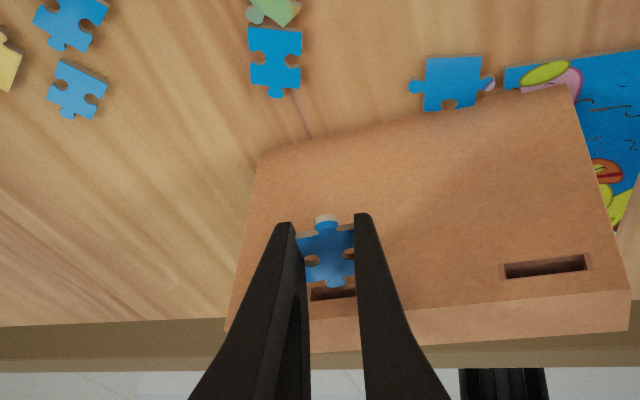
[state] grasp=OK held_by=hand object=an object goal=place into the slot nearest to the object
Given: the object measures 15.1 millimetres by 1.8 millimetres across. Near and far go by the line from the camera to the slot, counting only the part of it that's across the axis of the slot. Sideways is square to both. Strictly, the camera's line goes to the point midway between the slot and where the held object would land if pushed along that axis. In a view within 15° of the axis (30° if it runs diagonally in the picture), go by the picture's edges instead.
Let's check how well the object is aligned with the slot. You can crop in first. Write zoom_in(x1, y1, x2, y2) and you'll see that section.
zoom_in(210, 130, 430, 350)
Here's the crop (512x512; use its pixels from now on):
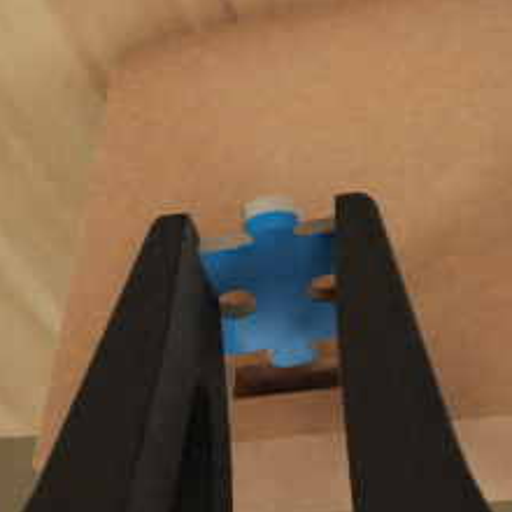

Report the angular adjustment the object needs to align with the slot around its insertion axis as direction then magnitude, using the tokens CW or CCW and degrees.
CW 13

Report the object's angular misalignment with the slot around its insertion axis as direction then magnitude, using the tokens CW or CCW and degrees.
CCW 13

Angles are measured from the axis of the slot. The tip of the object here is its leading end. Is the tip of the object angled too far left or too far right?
Too far left

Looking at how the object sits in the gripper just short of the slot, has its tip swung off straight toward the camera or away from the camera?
Its tip has swung 11° away from the camera.

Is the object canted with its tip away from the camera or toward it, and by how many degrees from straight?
Tip away from the camera, 11°
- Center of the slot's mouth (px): x=303, y=375
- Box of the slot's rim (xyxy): [232, 350, 375, 399]
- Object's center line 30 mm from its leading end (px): x=267, y=204
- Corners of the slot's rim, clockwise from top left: x=236, y=367, x=375, y=350, x=374, y=383, x=232, y=399
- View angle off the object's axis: 28°
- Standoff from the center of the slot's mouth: 4 mm
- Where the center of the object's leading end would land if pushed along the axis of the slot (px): x=305, y=374
